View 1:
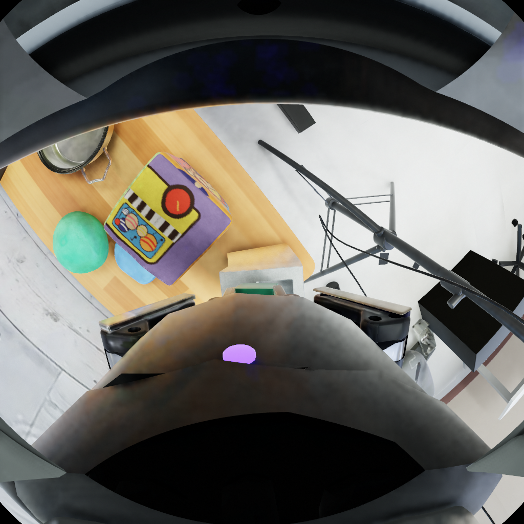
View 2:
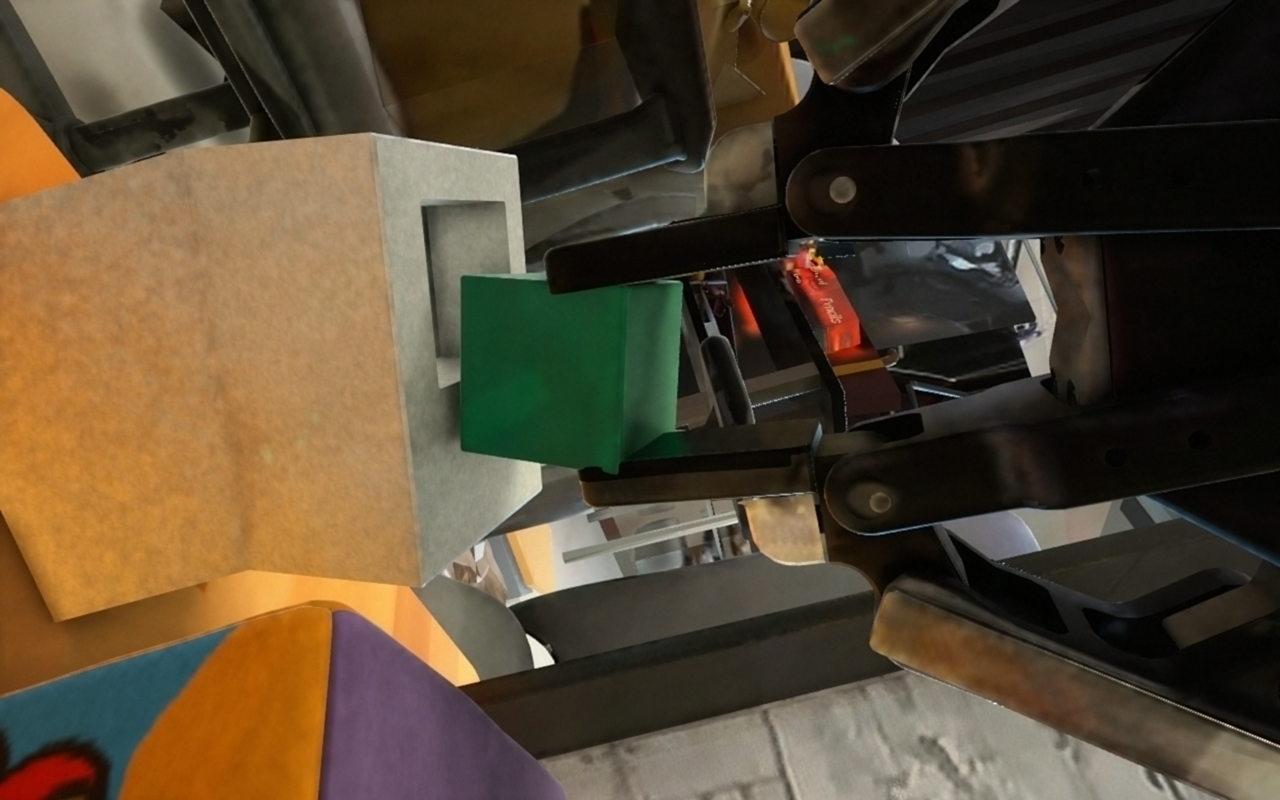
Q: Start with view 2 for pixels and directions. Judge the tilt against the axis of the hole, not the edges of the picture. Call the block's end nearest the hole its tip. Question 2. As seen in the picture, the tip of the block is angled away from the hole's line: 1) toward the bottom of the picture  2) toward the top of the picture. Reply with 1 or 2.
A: 2
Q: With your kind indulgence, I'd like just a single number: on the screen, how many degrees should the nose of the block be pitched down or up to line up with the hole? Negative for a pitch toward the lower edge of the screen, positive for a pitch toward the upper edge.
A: -4°
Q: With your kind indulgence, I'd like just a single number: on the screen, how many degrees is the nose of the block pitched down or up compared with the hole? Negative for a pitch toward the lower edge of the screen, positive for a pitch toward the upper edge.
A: +4°
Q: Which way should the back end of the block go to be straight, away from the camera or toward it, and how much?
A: Away from the camera, 3 degrees.
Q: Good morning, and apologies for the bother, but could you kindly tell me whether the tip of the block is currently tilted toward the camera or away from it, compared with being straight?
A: Away
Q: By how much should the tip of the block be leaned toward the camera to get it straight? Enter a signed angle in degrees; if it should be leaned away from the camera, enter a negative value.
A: 3°
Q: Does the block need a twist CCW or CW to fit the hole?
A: It needs a 3° twist CCW.
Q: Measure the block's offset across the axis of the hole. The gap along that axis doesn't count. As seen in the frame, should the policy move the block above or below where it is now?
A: Above
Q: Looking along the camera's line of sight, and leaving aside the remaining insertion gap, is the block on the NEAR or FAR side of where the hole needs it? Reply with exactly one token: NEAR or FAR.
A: FAR
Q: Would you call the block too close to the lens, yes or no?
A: No
